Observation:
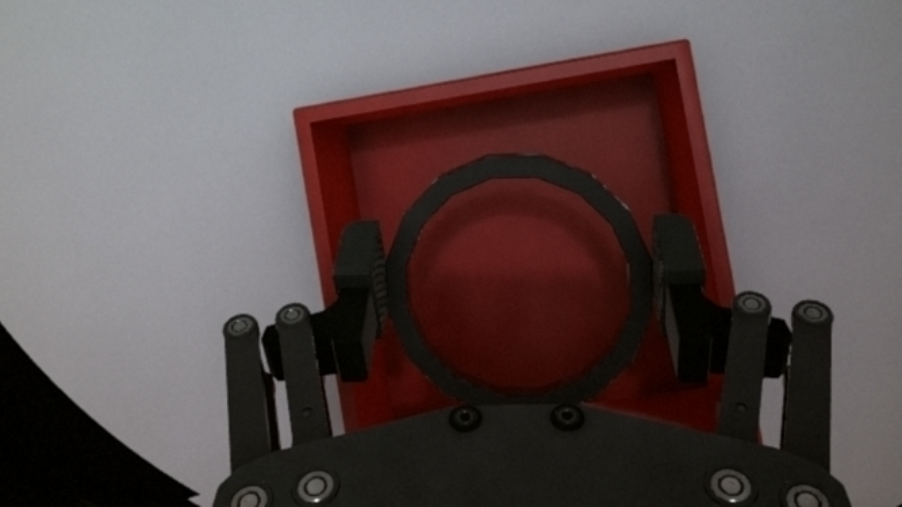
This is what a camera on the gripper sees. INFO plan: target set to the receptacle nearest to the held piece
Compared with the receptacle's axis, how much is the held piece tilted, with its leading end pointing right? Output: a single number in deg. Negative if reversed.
-1
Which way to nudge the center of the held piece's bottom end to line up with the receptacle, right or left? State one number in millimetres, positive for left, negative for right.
-0.3
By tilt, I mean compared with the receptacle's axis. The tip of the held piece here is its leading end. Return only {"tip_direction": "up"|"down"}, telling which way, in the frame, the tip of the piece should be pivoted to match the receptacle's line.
{"tip_direction": "down"}
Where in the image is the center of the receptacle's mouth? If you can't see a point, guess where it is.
(519, 274)
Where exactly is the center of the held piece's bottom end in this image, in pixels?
(517, 281)
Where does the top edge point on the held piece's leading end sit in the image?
(516, 150)
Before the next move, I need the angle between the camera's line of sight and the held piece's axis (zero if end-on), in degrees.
15
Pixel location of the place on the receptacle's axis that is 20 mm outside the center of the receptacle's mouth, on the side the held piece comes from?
(517, 289)
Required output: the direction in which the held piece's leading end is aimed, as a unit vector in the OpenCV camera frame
[0.12, -0.08, 0.99]
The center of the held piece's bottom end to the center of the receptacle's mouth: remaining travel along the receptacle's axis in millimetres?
Hard to tell when looking along the axis: about 0 to 12 mm. A look from the side would help.
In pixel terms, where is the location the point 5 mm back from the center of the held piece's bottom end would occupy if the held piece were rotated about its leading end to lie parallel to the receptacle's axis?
(516, 284)
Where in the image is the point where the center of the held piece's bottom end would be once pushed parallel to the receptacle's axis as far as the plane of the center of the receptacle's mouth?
(518, 276)
